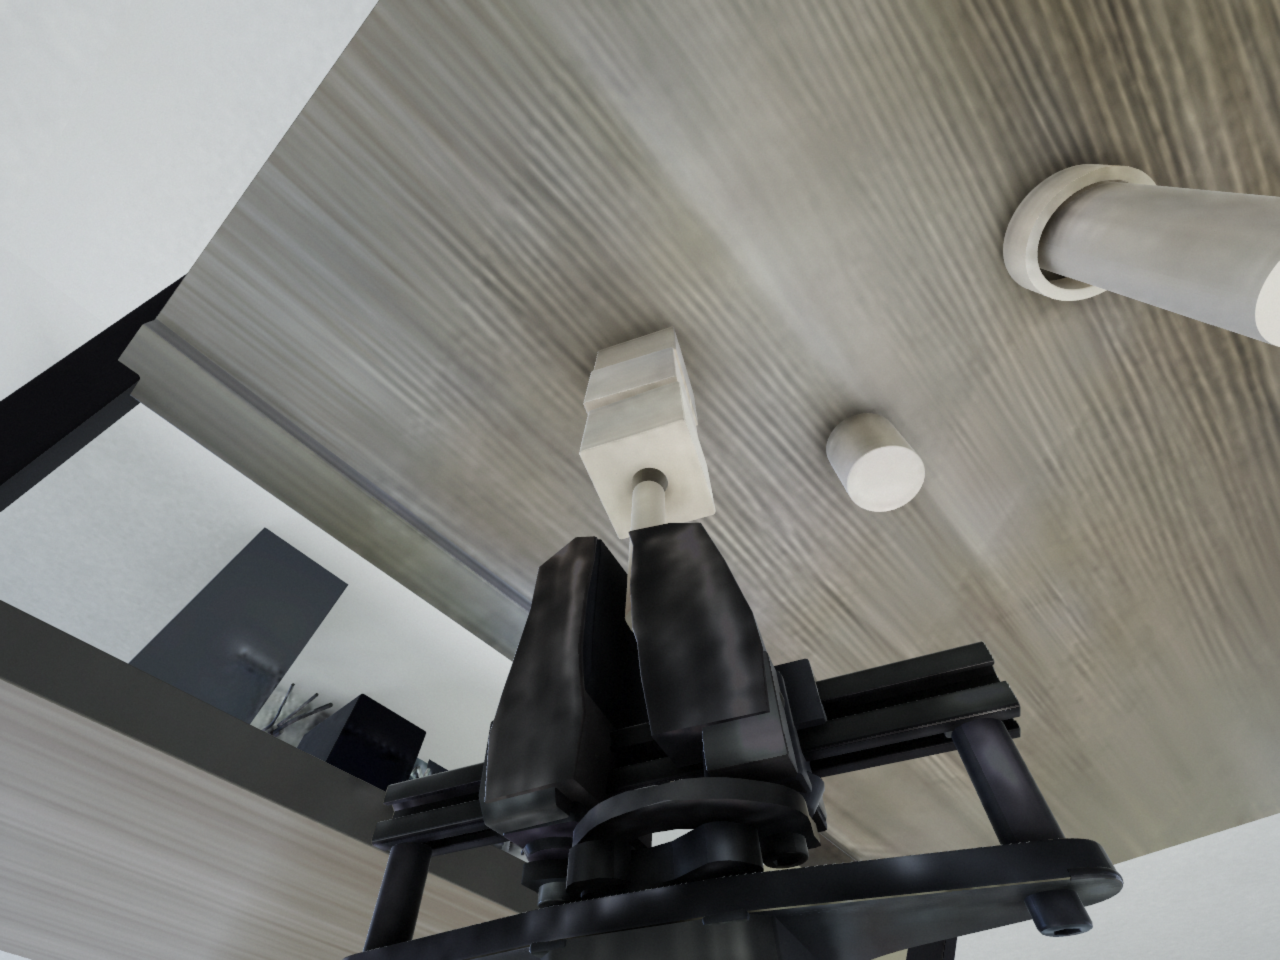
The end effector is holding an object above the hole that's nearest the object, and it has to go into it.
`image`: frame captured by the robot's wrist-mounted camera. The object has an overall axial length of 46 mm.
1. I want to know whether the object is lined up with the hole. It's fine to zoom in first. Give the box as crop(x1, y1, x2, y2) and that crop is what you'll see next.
crop(600, 440, 700, 540)
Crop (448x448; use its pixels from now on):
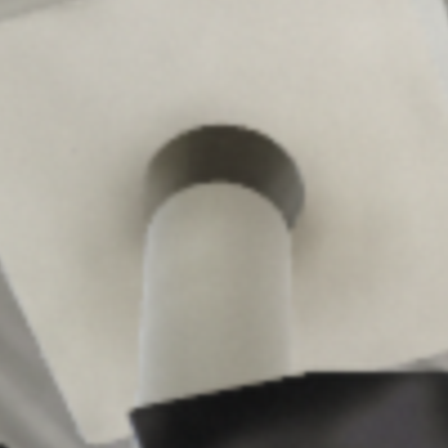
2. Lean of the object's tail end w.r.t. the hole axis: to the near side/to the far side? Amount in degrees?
1° to the far side
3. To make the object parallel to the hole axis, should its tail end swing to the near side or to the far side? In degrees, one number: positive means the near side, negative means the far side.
1
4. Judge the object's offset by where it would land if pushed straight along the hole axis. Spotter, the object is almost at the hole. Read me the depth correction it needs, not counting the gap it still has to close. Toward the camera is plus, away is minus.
+2.9 mm
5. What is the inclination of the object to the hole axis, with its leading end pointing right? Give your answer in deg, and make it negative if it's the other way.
1
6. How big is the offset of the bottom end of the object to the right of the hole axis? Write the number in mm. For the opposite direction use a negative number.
-0.3
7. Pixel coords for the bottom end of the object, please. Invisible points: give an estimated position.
[218, 239]
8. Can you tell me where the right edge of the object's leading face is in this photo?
[290, 239]
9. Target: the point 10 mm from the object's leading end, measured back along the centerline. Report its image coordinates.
[216, 336]
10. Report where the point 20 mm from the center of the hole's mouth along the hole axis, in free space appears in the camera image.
[223, 387]
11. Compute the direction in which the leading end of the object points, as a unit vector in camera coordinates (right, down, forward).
[0.02, -0.53, 0.85]
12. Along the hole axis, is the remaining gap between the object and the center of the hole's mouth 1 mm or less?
Yes
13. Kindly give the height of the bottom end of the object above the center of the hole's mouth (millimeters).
0.7
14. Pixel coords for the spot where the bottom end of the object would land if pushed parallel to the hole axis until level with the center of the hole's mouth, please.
[218, 233]
